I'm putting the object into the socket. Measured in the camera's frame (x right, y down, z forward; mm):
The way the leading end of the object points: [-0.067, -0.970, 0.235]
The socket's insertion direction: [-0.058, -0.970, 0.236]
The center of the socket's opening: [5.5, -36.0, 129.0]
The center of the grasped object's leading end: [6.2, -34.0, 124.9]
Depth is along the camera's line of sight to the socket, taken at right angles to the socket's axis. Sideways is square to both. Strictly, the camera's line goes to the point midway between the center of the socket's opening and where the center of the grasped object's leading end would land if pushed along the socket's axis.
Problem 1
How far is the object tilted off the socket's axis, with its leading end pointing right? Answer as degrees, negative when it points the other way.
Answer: -0.5

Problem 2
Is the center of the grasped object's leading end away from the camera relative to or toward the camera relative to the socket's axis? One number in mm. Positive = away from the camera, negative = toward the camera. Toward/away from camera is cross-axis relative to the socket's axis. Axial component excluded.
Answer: -3.4

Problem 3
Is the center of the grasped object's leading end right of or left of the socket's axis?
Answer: right

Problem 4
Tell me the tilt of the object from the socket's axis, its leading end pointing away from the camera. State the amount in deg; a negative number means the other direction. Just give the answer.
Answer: -0.1
